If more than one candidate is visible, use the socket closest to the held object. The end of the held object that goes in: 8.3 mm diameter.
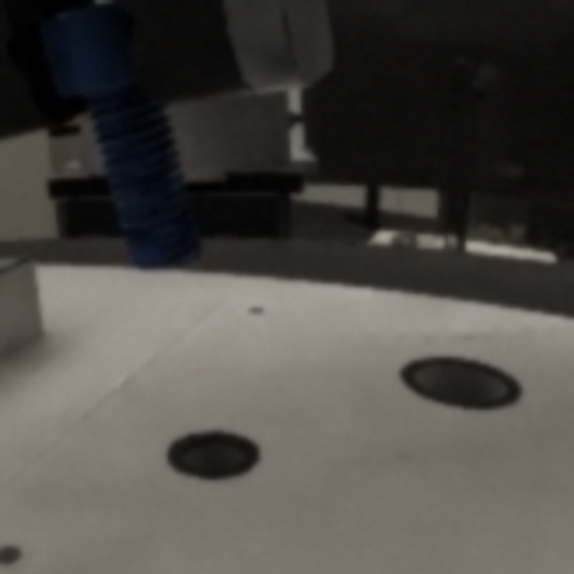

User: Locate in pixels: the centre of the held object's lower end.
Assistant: [167, 258]
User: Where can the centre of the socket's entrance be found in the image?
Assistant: [213, 453]
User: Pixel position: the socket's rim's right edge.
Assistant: [245, 452]
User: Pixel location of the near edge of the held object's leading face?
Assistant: [168, 271]
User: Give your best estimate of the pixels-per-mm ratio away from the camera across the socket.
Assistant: 3.7
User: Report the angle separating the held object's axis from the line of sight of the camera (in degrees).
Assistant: 72
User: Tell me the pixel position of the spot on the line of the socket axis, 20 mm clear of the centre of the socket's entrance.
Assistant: [208, 314]
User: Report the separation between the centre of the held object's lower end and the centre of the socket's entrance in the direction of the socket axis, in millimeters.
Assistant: 28.8
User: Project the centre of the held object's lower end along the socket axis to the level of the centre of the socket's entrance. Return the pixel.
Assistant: [180, 478]
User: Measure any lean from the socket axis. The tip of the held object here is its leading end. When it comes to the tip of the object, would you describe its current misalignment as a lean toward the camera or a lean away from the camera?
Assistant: Away
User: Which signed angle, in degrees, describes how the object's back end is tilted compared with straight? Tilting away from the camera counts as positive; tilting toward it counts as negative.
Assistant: -5°
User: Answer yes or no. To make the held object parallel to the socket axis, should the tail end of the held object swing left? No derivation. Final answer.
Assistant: no
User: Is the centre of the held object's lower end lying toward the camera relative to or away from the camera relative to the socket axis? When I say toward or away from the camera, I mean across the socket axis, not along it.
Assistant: toward
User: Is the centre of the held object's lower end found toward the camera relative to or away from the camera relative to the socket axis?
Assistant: toward
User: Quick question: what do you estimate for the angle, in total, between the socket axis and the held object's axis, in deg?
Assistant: 12
